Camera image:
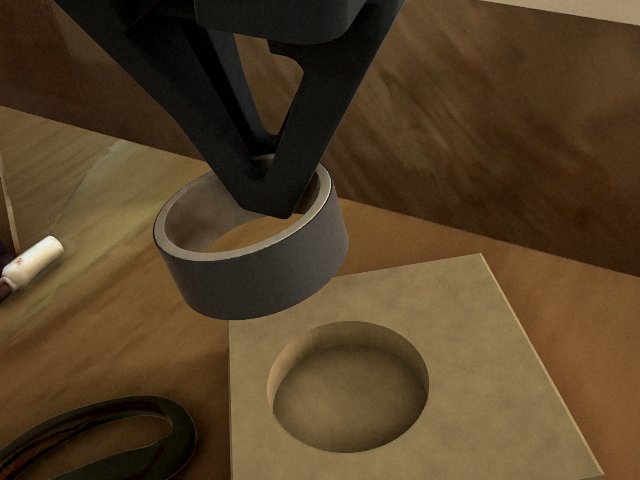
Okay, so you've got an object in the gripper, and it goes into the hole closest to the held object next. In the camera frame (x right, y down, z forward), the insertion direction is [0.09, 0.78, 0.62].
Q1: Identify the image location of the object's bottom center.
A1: (263, 258)
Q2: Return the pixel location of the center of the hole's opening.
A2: (347, 380)
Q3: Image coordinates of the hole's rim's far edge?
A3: (335, 322)
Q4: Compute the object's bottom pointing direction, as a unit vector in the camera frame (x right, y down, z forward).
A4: [0.24, 0.78, 0.58]
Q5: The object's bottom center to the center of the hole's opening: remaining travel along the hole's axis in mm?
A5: 38.0 mm
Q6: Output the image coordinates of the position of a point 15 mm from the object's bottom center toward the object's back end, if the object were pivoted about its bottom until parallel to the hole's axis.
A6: (254, 211)
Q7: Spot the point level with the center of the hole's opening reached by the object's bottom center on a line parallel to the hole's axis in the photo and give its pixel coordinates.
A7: (283, 356)
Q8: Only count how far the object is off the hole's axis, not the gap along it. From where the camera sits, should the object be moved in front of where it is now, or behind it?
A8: in front
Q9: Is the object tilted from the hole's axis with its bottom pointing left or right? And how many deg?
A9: Right, 8 deg
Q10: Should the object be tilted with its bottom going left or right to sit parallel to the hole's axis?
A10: Left
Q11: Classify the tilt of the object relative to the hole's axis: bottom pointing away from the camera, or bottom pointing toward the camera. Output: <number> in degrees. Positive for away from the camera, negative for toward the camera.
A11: -3
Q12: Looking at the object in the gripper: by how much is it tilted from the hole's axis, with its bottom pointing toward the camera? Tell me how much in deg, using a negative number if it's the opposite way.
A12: +3
